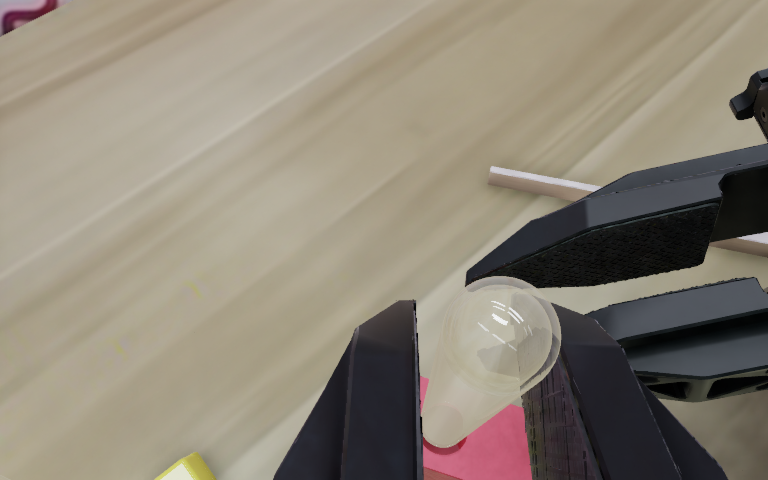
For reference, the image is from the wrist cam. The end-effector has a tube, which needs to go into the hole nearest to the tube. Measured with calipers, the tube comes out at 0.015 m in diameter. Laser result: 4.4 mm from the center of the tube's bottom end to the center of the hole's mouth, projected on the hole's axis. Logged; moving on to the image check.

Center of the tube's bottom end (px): (442,423)
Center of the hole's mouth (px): (442,429)
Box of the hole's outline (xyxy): [417, 405, 467, 454]
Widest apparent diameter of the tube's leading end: 49 px
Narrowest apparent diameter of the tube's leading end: 46 px
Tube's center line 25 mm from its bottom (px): (447,417)
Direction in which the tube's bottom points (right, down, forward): [0.04, 0.33, 0.94]
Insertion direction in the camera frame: [0.01, 0.54, 0.84]
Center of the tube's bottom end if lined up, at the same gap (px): (443,425)
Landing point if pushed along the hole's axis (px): (442,427)
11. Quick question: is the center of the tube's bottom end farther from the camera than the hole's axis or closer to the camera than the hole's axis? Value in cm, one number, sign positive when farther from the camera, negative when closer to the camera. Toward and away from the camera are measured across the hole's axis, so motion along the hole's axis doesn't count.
+0.06
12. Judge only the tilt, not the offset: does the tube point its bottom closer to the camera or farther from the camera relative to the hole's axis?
Farther
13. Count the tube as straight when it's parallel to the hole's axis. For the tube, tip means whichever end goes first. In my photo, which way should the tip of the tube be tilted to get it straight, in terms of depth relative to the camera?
Toward the camera
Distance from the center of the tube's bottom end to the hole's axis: 0.07 cm
